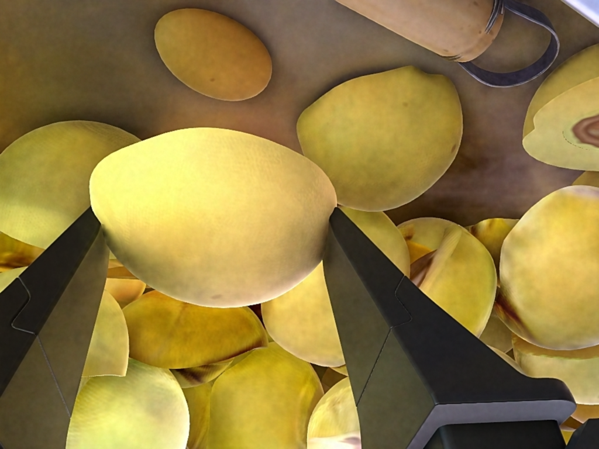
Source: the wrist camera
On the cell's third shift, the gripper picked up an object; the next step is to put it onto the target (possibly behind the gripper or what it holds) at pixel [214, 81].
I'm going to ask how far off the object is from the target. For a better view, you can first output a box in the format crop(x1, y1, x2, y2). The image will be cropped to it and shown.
crop(0, 30, 330, 360)
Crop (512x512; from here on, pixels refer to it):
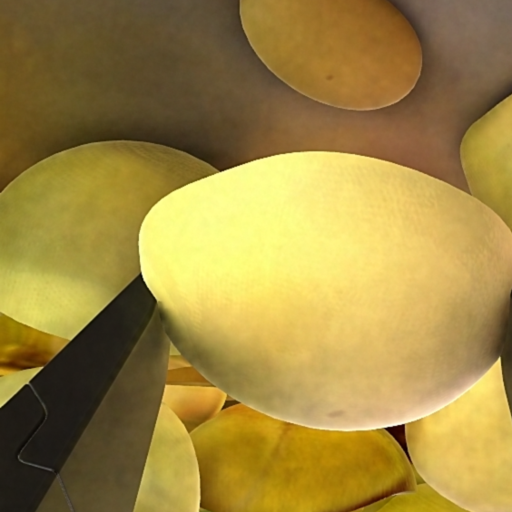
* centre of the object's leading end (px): x=340, y=266
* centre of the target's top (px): x=333, y=80
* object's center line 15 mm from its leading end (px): x=343, y=340
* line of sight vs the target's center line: 43 degrees
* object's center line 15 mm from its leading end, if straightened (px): x=342, y=338
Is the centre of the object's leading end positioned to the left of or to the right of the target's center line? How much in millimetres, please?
0.5 mm right
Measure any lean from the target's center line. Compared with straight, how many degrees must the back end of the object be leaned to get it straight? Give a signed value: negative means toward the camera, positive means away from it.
-3°
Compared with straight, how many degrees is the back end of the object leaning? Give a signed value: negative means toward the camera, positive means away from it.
+3°
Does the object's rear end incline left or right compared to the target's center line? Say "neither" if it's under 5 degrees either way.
neither
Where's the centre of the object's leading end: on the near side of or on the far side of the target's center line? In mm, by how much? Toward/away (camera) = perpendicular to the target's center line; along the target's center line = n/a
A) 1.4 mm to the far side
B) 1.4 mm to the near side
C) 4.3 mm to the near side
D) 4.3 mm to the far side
D
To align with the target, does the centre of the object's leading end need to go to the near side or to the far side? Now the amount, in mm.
4.3 mm to the near side
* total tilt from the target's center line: 3 degrees
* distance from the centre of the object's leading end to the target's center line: 4.4 mm
